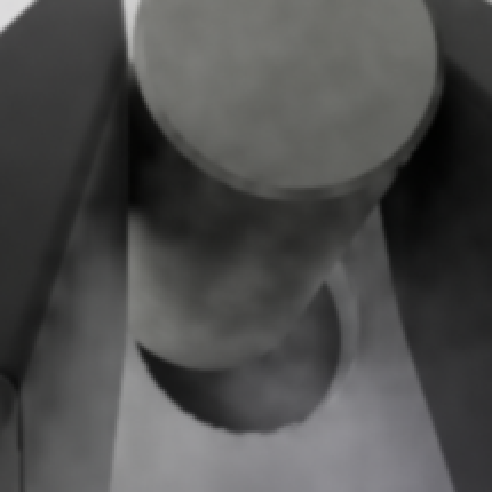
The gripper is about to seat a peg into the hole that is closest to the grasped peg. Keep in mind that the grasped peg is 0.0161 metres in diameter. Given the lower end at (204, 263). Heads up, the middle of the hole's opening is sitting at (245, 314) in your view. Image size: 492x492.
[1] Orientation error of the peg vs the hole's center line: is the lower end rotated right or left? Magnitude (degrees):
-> Right, 1.0°
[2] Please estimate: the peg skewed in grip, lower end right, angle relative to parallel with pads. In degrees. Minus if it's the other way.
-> -1.5
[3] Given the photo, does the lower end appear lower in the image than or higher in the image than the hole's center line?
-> Higher
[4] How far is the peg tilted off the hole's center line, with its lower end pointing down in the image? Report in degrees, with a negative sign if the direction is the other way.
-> 0.9
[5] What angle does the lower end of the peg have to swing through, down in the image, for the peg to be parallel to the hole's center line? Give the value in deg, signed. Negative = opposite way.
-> -0.9
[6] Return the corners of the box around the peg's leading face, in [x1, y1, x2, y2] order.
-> [100, 161, 309, 371]
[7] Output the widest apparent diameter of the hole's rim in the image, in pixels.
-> 234 px
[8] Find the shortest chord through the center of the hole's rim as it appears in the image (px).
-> 218 px
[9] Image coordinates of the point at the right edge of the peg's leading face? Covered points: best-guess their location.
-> (308, 263)
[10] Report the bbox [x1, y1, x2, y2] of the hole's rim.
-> [134, 202, 357, 431]
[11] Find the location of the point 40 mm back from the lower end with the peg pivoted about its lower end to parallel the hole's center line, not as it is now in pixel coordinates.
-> (280, 111)
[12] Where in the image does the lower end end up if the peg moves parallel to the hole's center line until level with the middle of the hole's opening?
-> (203, 265)
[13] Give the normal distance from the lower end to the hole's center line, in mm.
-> 4.8 mm
